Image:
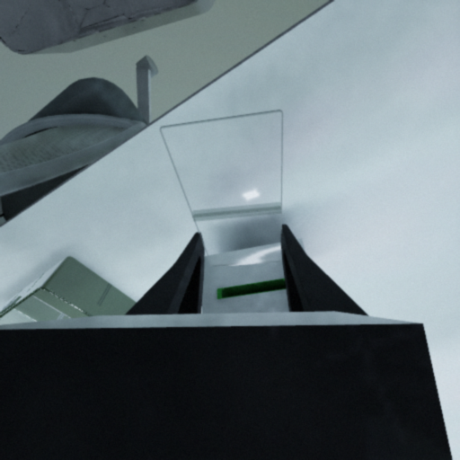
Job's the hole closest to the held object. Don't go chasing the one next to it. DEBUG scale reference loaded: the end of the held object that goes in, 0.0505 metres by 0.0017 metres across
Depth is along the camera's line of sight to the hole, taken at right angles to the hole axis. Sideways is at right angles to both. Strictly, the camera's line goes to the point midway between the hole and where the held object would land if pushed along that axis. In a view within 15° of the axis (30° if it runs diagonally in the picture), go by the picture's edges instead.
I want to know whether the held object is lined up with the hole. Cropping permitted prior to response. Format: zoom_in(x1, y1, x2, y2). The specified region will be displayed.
zoom_in(150, 60, 420, 330)
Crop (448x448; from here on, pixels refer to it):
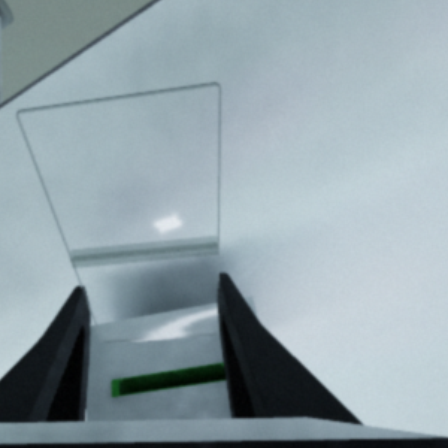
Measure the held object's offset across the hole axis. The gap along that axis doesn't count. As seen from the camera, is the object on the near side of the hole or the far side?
far
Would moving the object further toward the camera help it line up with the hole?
Yes
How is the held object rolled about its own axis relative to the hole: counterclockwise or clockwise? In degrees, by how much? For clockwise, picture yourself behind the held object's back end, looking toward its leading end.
Clockwise, 3°
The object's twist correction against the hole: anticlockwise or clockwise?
The twist correction is anticlockwise.
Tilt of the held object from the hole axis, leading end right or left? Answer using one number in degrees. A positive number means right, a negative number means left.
-10
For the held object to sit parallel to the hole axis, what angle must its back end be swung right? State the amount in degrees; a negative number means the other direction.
-10
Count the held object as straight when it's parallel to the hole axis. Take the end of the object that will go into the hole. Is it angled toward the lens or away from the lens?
Toward the lens
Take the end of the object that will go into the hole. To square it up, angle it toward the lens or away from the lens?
Away from the lens
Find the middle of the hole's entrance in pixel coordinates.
x=176, y=378
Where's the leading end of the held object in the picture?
x=159, y=338
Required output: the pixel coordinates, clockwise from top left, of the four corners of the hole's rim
x=118, y=379, x=235, y=361, x=238, y=377, x=119, y=395
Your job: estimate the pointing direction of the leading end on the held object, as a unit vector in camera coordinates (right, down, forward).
[0.15, 0.64, 0.76]
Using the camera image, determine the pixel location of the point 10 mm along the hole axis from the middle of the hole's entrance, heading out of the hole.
x=172, y=372
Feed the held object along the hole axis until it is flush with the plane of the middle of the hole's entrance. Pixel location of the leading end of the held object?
x=170, y=357
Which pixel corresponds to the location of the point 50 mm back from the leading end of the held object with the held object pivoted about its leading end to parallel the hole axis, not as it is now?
x=128, y=282
